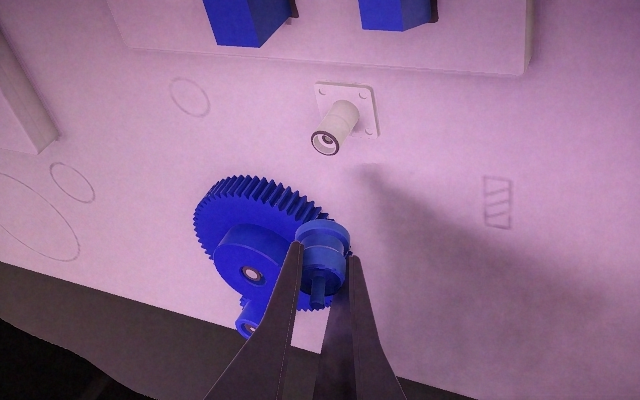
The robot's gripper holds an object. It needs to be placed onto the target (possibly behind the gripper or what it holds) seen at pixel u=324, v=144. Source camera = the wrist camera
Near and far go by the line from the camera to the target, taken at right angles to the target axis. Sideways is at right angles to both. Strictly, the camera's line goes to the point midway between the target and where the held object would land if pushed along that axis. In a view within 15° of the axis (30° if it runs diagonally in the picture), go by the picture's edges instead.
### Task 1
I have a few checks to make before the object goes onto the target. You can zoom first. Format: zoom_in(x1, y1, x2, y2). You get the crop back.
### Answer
zoom_in(190, 130, 460, 400)
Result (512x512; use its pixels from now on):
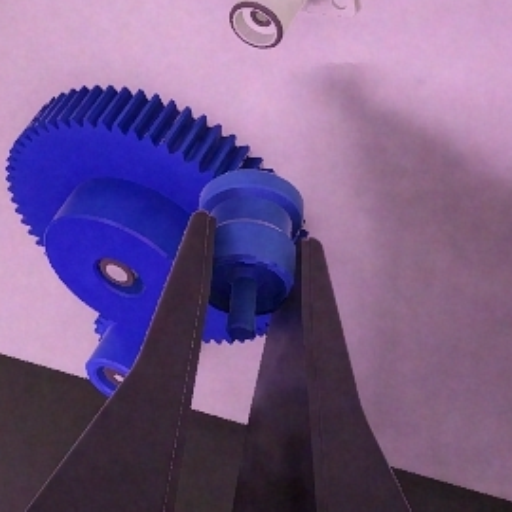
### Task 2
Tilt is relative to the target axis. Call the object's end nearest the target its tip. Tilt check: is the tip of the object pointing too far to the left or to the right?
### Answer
left
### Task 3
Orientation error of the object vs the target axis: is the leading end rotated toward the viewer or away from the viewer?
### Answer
away
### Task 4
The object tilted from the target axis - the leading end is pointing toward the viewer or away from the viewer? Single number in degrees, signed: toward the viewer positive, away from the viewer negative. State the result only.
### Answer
-8.3
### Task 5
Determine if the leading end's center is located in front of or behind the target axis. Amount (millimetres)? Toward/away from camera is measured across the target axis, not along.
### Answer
12.3 mm behind
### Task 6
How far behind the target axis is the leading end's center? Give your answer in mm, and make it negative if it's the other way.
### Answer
+12.3
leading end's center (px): (252, 201)
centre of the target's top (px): (254, 27)
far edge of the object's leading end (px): (234, 232)
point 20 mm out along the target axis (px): (193, 120)
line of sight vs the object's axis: 49.6 degrees
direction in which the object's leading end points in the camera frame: [0.07, -0.72, 0.69]
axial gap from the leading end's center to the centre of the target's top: 17.3 mm
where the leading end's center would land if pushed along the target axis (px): (299, 121)
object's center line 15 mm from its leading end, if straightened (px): (206, 280)
